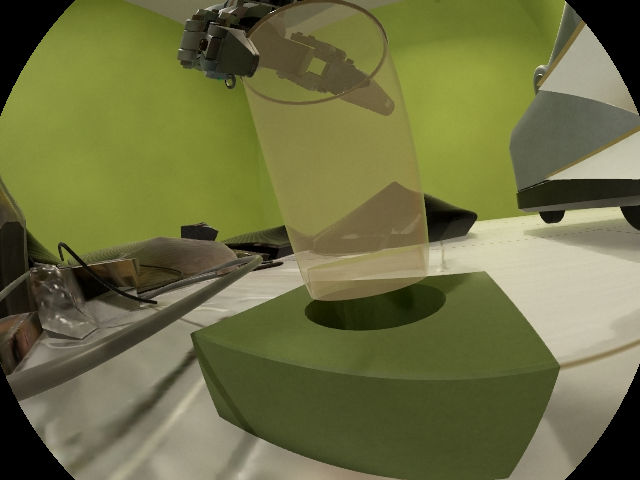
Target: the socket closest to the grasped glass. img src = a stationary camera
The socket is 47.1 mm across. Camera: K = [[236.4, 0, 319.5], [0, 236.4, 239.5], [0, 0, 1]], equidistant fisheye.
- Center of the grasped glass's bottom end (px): (369, 283)
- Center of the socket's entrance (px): (374, 300)
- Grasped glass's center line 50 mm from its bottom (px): (337, 142)
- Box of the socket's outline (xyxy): [304, 283, 446, 330]
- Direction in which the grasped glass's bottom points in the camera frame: [0.20, 0.98, -0.06]
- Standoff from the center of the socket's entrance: 6.2 mm
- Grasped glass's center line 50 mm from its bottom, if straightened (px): (349, 136)
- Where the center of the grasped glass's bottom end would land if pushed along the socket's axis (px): (370, 301)
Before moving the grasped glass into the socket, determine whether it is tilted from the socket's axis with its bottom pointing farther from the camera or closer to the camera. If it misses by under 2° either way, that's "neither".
Closer
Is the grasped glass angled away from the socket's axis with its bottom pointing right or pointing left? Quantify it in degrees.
Right, 5°
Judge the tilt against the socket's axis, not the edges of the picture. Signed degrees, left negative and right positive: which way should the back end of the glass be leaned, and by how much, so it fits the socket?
+5°
